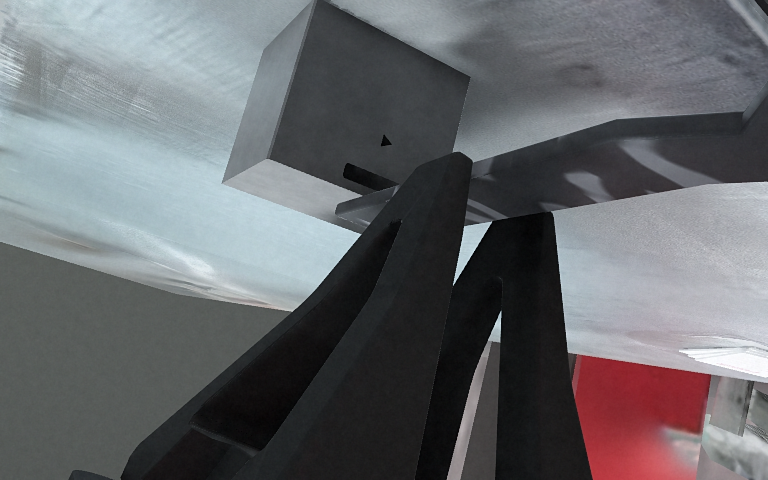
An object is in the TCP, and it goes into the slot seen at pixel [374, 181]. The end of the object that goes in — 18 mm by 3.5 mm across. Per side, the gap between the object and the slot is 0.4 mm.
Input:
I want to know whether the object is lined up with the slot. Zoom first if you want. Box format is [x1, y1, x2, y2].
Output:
[240, 50, 560, 370]
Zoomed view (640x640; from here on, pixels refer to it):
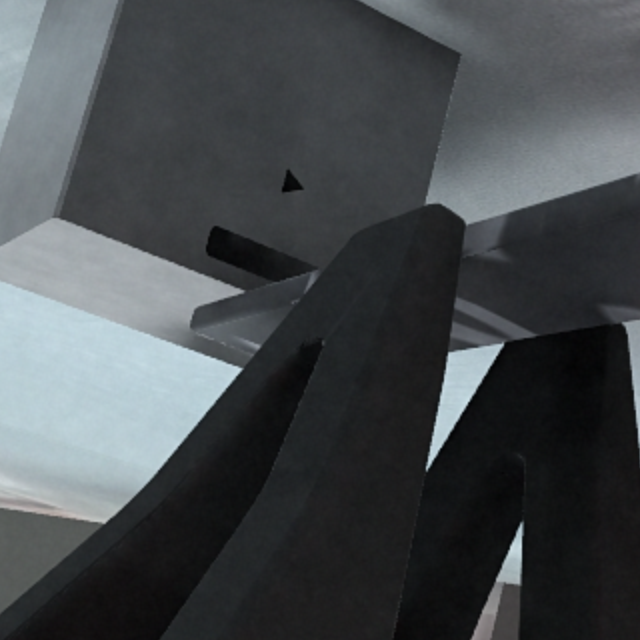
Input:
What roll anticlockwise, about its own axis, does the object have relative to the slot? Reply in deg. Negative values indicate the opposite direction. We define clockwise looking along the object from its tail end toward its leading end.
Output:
-2
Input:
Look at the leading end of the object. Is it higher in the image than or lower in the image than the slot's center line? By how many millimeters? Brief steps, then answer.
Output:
Leading end at (253, 342), slot at (269, 263)
Gap along the axis ≈ 5.5 mm
Pushed straight in, it lands at (235, 346)
Its miss has a component of 70.9 px toward the bottom of the picture
Scale that way ≈ 7.58 px/mm
Offset = 70.9 / 7.58 = 9.4 mm
Answer: 9.4 mm lower
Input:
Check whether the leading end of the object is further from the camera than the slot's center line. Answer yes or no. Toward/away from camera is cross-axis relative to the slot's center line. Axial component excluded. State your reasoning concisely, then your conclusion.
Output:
Leading end at (253, 342), slot at (269, 263)
Gap along the axis ≈ 5.5 mm
Pushed straight in, it lands at (235, 346)
Its miss has a component of 54.2 px nearer to the camera
Scale that way ≈ 6.72 px/mm
Offset = 54.2 / 6.72 = 8.1 mm
Answer: no
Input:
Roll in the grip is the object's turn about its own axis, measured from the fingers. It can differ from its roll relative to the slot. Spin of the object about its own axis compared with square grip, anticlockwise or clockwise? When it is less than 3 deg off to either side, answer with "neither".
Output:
anticlockwise
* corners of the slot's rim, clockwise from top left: (212, 223), (332, 273), (324, 302), (203, 254)
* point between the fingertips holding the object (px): (492, 273)
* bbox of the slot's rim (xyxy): [203, 223, 332, 302]
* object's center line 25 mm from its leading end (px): (352, 319)
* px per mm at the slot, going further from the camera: 6.6
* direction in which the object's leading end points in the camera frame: [-0.46, 0.08, 0.88]
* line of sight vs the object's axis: 27 deg
